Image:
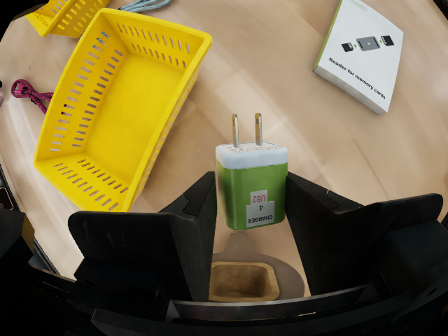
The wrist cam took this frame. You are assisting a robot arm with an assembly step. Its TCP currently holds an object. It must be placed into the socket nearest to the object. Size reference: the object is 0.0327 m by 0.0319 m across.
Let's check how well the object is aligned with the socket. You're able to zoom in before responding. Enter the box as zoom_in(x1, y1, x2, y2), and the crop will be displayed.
zoom_in(100, 50, 360, 310)
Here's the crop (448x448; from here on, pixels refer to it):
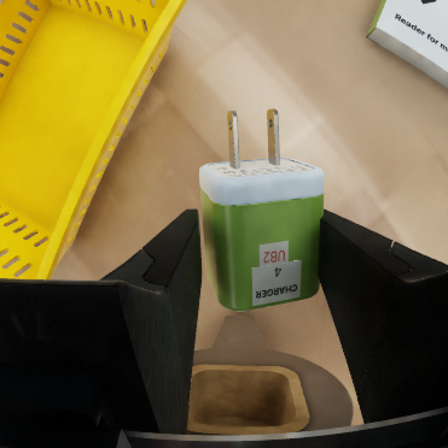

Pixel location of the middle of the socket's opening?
(240, 395)

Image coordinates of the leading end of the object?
(260, 285)

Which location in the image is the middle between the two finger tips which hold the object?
(264, 228)

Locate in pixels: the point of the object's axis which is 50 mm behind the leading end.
(257, 130)

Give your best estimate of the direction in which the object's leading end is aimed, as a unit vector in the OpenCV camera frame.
[0.06, 0.96, 0.26]

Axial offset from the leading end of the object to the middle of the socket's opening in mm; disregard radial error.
37.2 mm

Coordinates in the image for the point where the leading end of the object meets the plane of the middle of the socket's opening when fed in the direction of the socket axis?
(254, 380)

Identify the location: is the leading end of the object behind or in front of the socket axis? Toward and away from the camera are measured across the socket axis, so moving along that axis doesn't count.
behind

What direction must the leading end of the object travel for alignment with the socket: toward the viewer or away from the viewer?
toward

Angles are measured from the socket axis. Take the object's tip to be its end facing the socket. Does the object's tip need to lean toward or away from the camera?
It needs to lean toward the camera.

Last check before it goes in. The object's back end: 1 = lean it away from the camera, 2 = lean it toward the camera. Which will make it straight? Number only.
1

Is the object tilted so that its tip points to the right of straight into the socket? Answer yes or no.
yes

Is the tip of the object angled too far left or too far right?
Too far right

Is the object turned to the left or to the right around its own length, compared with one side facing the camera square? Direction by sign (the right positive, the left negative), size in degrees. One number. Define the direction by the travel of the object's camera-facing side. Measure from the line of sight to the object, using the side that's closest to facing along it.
+18

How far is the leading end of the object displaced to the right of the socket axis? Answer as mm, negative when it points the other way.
+4.5

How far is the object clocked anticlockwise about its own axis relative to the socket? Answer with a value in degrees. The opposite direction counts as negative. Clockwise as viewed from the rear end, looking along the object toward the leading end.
+15

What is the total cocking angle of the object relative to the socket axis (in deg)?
12 degrees
